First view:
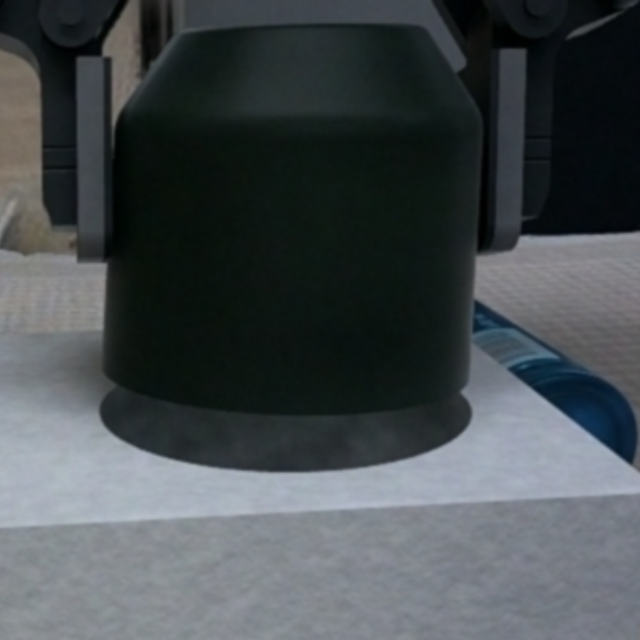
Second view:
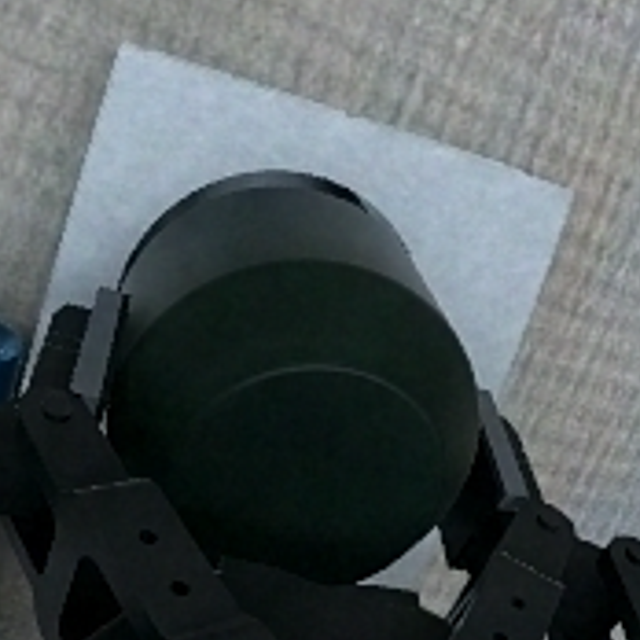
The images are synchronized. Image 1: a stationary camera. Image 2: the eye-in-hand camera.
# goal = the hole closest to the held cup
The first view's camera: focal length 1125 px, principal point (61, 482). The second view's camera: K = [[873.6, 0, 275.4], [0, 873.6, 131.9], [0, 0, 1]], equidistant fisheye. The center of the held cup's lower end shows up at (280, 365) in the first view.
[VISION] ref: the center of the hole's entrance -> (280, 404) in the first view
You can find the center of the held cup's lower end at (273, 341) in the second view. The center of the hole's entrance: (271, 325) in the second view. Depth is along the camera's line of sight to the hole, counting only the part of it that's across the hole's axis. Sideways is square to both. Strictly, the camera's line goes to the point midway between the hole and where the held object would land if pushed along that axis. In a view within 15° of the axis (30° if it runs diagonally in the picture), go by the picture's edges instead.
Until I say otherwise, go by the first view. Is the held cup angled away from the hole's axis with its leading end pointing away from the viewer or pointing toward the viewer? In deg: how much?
3 deg toward
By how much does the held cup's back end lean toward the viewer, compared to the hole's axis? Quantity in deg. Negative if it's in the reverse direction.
-3
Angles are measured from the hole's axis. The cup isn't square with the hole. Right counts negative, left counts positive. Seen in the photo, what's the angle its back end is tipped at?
-2°
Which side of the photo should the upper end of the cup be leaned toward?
The left.
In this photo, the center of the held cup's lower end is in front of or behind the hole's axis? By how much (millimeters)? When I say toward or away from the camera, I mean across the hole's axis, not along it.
1 mm behind
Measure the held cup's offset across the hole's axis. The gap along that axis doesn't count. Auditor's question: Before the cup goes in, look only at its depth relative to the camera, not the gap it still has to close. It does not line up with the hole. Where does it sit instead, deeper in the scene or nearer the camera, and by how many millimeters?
Deeper in the scene, 1 mm
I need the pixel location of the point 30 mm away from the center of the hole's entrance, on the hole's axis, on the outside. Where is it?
(282, 264)
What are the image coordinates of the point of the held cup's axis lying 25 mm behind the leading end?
(286, 246)
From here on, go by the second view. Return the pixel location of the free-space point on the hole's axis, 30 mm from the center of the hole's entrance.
(291, 371)
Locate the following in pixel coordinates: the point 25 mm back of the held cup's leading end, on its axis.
(284, 386)
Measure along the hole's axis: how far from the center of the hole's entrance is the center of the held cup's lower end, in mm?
8 mm
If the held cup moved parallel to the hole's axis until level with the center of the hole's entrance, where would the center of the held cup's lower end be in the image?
(268, 330)
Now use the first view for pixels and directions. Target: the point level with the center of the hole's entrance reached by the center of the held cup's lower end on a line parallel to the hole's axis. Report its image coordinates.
(279, 401)
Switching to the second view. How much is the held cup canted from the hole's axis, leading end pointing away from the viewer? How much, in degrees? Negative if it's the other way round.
0
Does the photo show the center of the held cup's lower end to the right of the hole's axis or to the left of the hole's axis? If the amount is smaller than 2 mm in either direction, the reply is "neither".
neither
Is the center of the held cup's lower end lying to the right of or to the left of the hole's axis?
Left
